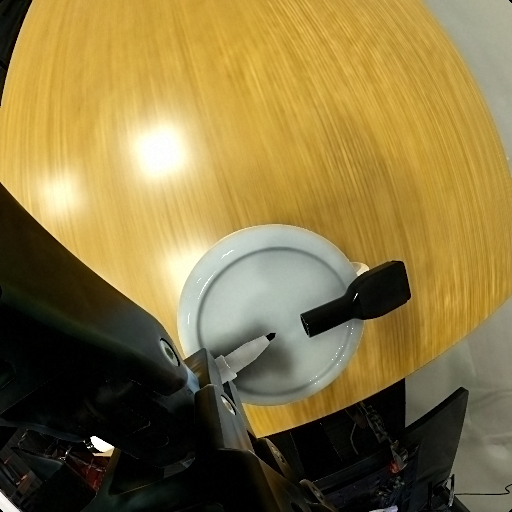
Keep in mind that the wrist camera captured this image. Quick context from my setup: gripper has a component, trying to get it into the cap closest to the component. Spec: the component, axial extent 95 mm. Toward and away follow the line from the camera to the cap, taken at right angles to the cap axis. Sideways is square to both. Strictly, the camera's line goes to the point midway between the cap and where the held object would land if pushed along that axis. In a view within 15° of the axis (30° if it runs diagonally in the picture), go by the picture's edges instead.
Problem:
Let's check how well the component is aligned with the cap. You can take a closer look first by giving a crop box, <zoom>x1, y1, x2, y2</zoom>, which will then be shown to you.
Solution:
<zoom>180, 250, 340, 410</zoom>
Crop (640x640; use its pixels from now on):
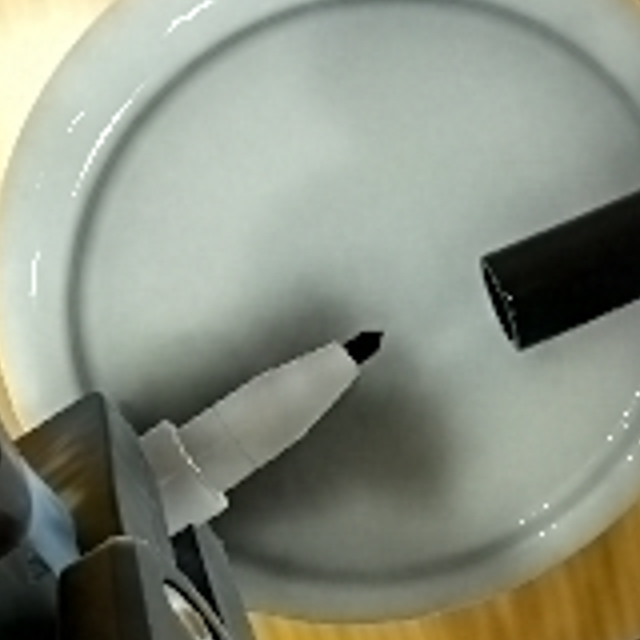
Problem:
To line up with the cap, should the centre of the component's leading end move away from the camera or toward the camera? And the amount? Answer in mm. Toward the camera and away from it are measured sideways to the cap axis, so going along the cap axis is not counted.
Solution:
Can't tell exactly from this view: somewhere between 4 mm toward and 7 mm away. I'd look again from closer, or from another side.
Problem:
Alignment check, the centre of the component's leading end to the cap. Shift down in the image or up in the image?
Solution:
Down
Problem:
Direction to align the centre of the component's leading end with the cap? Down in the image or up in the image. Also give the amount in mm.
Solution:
2 mm down
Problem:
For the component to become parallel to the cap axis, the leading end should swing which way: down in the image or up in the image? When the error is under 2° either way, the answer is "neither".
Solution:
Down
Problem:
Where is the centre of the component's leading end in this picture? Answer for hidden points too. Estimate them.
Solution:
(383, 331)
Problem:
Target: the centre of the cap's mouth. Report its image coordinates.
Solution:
(498, 304)
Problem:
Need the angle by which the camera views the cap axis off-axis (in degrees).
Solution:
82
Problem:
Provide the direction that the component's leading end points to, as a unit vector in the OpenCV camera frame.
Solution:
[0.81, -0.54, 0.23]
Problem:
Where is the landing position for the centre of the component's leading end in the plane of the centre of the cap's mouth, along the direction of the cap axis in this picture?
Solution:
(491, 288)
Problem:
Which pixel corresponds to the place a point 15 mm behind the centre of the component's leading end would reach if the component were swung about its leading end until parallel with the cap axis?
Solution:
(231, 386)
